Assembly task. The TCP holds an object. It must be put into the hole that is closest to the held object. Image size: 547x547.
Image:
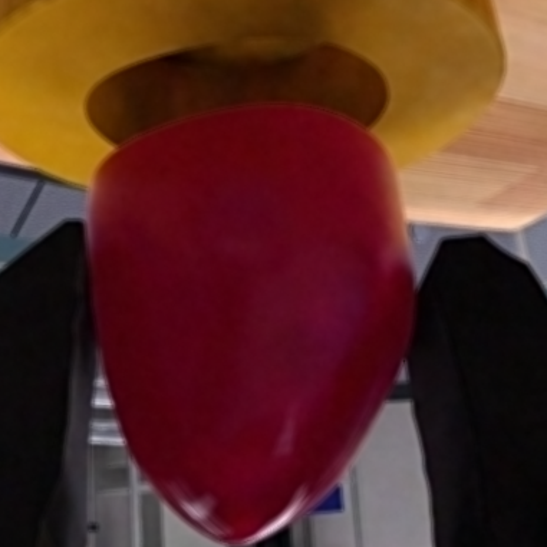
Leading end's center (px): [245, 203]
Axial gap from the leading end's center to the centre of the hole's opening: 13.7 mm
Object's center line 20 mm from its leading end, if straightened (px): [254, 346]
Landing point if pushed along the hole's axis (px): [240, 114]

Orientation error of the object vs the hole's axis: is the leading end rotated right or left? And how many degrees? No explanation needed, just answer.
0°

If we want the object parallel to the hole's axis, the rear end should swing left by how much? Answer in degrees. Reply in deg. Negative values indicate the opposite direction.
0

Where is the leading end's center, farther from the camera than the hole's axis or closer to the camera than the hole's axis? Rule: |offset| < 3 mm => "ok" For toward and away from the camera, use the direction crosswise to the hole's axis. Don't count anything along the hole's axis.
ok

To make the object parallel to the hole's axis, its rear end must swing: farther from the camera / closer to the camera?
Farther

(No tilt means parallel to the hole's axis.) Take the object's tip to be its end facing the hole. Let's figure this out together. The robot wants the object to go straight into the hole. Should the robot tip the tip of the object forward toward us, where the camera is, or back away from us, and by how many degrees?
Forward toward us, 17 degrees.
